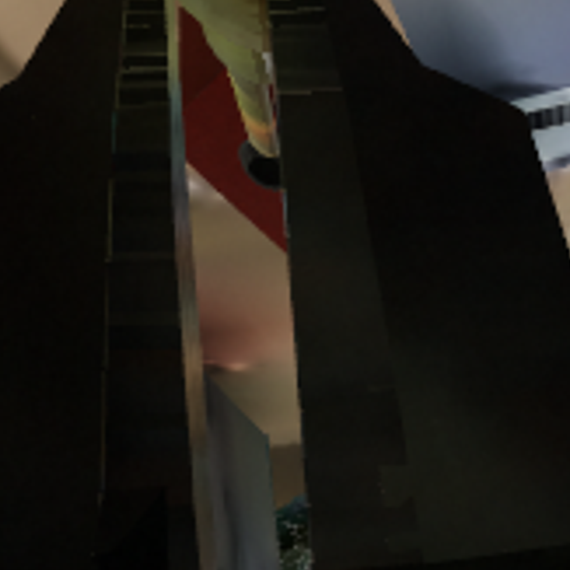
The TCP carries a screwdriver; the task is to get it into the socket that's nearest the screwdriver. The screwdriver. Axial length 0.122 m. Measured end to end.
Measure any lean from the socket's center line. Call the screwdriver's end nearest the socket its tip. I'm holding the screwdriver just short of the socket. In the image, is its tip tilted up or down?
Down

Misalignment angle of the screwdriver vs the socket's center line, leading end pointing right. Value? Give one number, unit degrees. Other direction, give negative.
1

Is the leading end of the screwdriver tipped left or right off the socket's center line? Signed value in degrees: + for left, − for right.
-1

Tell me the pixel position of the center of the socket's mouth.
(265, 163)

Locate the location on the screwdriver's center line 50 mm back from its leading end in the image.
(245, 49)

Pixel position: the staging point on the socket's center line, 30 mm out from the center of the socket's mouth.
(262, 148)

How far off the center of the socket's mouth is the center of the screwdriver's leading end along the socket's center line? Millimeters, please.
Hard to tell from nearly end-on: probably 19 to 40 mm. A side view would help.

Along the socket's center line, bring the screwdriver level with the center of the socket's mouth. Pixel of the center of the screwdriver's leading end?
(267, 161)

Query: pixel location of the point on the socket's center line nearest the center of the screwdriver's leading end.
(261, 143)

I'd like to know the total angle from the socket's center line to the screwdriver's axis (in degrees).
6°
